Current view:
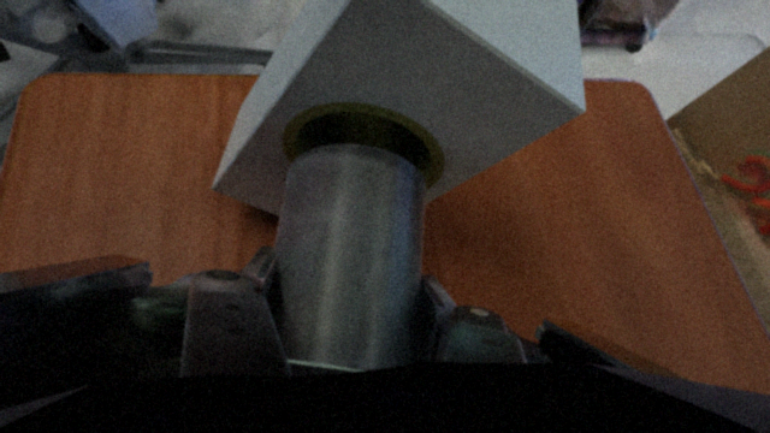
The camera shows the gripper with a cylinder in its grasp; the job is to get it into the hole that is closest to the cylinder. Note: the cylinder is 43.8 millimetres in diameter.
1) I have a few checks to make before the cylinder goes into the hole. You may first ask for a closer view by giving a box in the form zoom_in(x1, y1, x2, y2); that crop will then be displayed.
zoom_in(90, 3, 520, 433)
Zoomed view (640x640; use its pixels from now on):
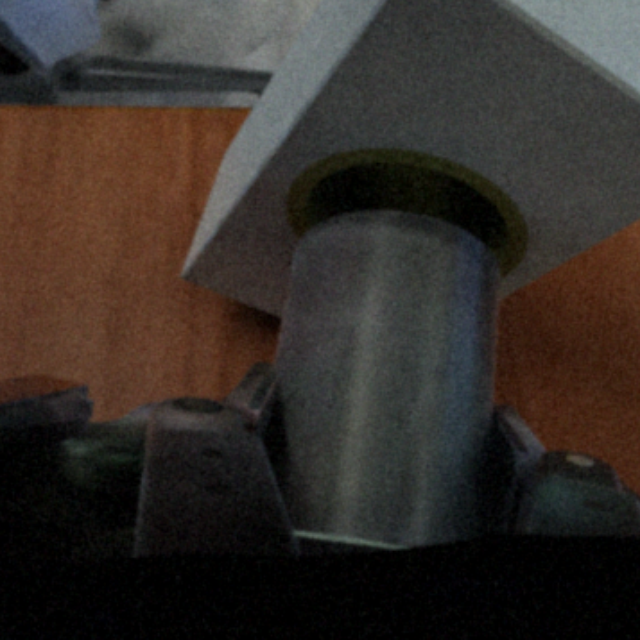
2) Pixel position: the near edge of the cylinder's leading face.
[409, 211]
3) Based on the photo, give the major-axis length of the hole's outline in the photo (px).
207 px
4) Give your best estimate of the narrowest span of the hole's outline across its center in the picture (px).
119 px
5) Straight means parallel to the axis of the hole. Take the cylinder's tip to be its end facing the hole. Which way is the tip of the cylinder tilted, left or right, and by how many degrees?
Left, 3 degrees
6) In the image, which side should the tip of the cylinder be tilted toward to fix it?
Right
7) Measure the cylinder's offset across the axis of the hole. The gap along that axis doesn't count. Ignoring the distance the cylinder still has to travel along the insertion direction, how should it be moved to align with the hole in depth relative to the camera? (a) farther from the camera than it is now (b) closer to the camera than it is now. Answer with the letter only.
b
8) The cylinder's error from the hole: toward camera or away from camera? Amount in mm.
Away from camera, 2.5 mm.
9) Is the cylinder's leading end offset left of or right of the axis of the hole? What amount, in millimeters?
left, 0.2 mm
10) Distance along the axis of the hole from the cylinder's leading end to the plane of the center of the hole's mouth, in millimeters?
8.6 mm
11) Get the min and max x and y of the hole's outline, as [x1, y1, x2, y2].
[304, 162, 508, 286]
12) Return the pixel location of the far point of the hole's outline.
[396, 283]
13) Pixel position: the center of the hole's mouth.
[406, 232]
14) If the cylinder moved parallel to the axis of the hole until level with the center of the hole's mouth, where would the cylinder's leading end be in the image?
[404, 238]
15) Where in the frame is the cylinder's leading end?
[397, 271]
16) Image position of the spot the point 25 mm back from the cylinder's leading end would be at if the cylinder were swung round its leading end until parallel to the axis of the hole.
[377, 376]
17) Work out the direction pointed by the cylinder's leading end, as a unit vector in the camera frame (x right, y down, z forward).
[0.08, -0.88, 0.47]
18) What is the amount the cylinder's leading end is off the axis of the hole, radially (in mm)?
2.5 mm
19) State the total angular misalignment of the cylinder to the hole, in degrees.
4°
